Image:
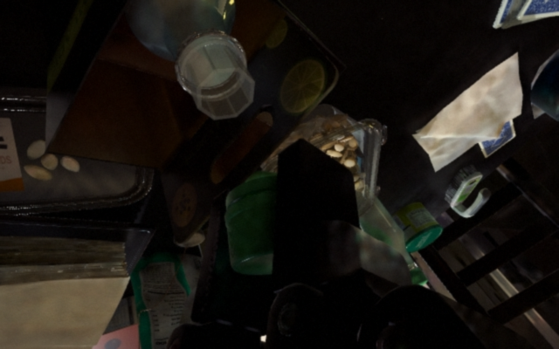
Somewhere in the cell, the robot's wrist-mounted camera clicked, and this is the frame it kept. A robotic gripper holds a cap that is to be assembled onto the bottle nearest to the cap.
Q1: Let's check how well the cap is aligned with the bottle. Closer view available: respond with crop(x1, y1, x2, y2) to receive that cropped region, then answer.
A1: crop(40, 10, 340, 310)
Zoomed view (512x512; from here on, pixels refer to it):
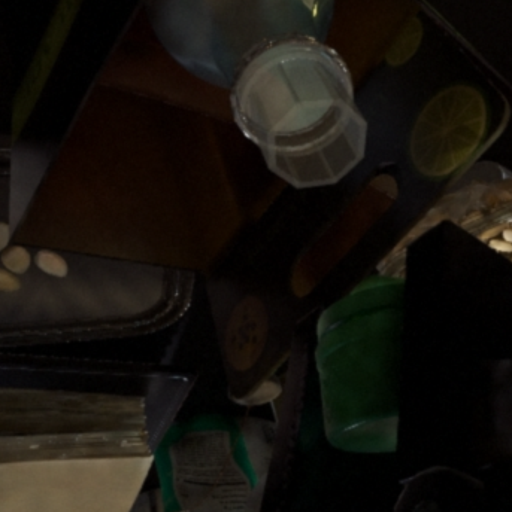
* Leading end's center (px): (393, 318)
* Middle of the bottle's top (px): (318, 145)
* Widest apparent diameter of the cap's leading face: 152 px
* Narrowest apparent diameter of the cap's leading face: 63 px
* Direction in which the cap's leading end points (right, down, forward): [-0.15, -0.87, 0.47]
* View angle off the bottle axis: 37.6°
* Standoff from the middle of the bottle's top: 38.7 mm
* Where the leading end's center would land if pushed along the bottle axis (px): (323, 177)
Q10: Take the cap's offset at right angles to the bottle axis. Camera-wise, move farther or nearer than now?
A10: Nearer
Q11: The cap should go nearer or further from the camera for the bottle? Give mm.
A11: Nearer, 7.8 mm.
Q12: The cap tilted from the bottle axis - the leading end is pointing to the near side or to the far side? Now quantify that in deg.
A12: Near side, 8.4°
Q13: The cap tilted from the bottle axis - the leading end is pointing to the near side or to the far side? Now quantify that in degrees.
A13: Near side, 8.4°
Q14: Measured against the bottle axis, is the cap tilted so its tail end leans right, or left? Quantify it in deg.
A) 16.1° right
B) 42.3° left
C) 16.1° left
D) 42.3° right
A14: C
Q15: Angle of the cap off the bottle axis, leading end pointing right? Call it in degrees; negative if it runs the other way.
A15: 16.1
